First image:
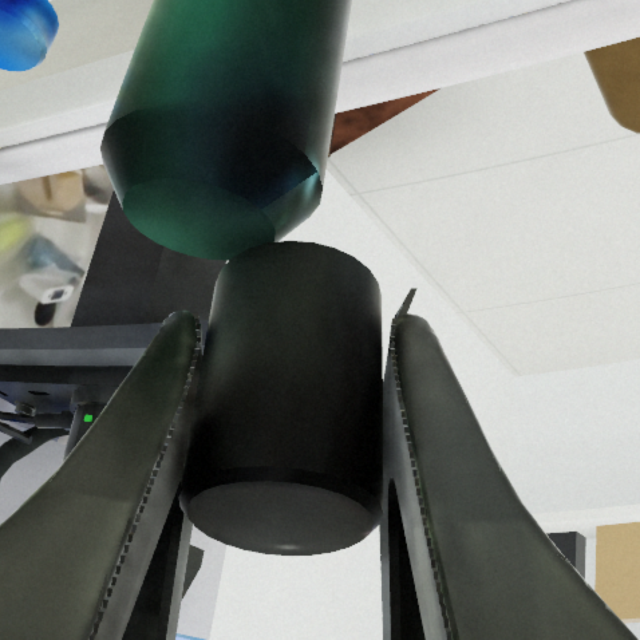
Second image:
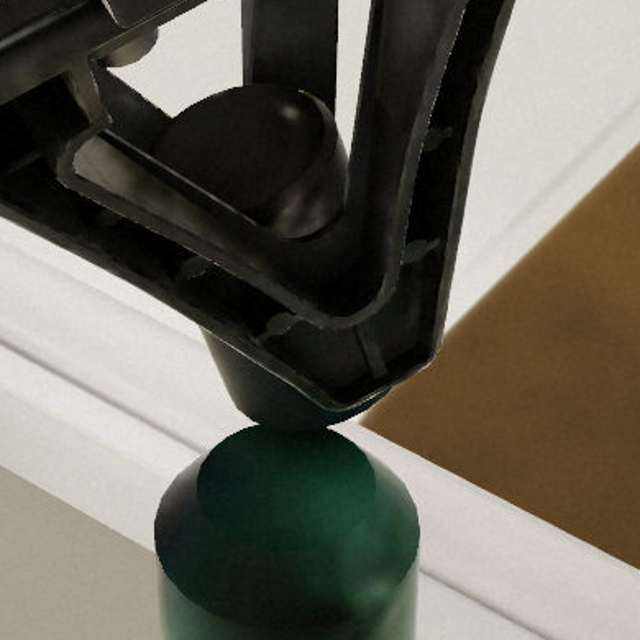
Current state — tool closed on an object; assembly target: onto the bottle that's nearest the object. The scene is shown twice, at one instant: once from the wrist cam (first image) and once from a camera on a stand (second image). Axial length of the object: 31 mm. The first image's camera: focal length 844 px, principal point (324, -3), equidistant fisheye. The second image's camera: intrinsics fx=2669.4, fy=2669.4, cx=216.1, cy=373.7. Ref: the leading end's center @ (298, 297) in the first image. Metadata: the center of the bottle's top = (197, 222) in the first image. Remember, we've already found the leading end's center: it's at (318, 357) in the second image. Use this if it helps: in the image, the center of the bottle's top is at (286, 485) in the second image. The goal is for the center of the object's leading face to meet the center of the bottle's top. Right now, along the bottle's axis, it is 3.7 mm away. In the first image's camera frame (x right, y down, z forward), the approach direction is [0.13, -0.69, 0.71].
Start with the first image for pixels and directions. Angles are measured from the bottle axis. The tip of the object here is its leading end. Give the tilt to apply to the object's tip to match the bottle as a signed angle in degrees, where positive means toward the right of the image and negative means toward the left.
+2°

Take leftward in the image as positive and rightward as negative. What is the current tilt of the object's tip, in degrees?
2°

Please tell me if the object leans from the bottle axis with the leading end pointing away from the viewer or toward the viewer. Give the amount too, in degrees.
15 degrees away

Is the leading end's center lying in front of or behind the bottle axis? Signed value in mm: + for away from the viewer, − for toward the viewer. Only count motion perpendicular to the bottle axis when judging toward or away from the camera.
7.4

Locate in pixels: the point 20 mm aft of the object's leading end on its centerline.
(287, 431)

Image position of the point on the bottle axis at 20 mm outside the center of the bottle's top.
(160, 374)

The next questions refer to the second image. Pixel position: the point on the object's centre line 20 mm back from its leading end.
(266, 228)

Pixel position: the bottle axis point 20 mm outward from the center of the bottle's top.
(284, 348)

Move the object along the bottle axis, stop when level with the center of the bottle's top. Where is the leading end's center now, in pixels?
(318, 381)

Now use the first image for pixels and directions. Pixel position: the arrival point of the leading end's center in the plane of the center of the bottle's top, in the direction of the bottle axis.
(302, 272)

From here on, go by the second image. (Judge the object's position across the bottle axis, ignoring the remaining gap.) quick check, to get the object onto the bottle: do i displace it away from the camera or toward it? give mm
toward the camera, 15.4 mm

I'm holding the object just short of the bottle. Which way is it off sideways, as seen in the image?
Right.
